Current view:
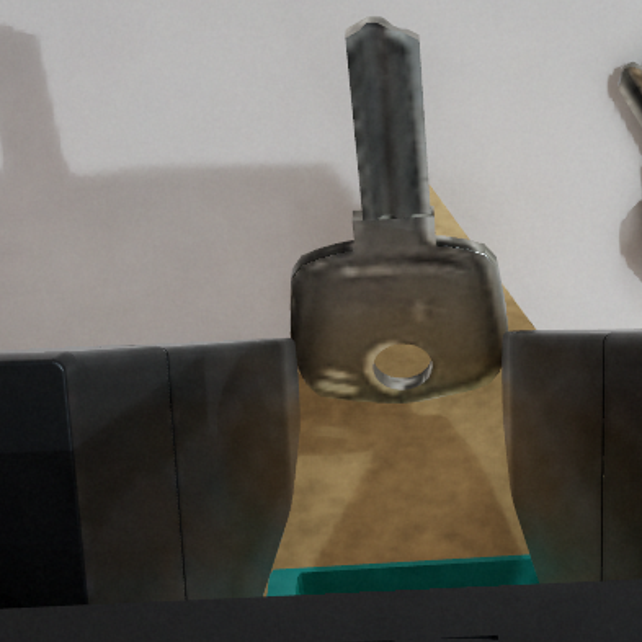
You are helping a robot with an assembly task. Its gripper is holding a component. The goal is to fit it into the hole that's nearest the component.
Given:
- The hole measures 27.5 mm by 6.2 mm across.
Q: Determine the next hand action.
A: Shift the component 14.2 mm to the near side. Then guide it straight in.
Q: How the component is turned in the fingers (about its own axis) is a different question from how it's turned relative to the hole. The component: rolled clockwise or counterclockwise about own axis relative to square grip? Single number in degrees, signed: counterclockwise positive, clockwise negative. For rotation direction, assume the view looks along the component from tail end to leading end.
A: 1
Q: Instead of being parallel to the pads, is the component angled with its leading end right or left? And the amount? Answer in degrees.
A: right, 2°
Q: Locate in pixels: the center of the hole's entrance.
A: (421, 587)
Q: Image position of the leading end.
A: (404, 399)
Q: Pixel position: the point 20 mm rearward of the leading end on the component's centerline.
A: (393, 253)
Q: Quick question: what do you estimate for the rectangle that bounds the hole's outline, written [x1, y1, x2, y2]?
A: [293, 558, 548, 617]
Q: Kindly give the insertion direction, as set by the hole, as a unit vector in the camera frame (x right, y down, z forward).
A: [0.02, 0.82, 0.58]
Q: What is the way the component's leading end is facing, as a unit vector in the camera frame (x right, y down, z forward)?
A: [0.01, 0.83, 0.56]
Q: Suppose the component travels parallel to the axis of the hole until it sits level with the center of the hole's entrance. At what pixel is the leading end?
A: (414, 494)
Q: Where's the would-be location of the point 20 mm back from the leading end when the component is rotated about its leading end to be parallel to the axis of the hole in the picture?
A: (391, 254)
